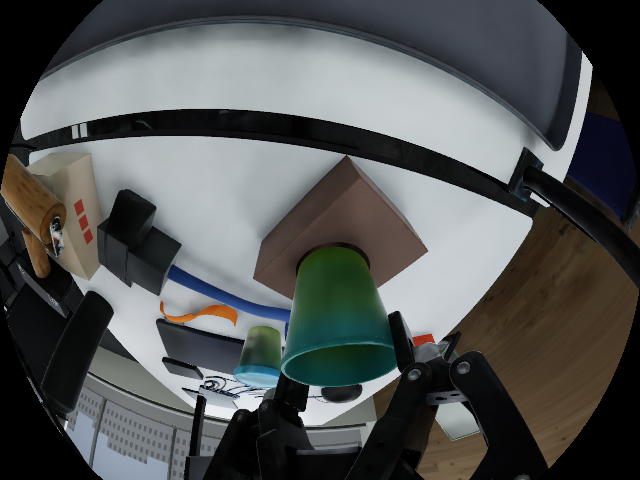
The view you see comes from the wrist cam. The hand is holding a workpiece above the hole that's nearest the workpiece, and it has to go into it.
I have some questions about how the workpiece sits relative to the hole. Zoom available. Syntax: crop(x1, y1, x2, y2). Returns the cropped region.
crop(240, 190, 430, 380)
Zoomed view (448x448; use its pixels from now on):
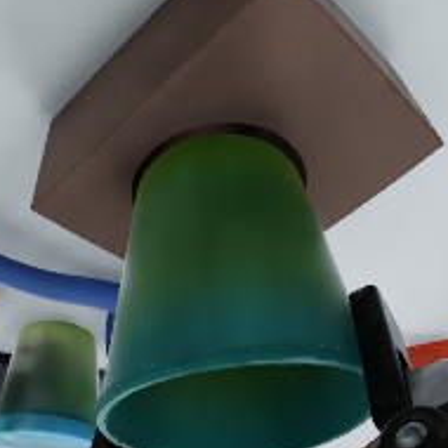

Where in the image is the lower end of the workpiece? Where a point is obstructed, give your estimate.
[219, 194]

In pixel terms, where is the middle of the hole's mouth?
[220, 193]

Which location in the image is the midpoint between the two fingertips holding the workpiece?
[248, 343]

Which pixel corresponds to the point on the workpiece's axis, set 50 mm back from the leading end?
[234, 329]

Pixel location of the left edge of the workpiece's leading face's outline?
[140, 204]

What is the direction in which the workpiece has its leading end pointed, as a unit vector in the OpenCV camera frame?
[-0.04, -0.58, 0.81]

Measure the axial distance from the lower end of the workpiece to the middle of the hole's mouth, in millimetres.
3 mm

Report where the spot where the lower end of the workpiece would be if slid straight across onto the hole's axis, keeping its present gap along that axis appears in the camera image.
[221, 200]

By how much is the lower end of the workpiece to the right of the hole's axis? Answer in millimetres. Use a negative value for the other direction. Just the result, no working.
0

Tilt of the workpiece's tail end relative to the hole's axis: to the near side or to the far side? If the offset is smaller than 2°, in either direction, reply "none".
none

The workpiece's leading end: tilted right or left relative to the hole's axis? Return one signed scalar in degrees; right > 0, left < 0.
+1

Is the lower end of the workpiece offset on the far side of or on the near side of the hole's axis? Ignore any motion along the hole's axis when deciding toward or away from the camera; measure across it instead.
Near side
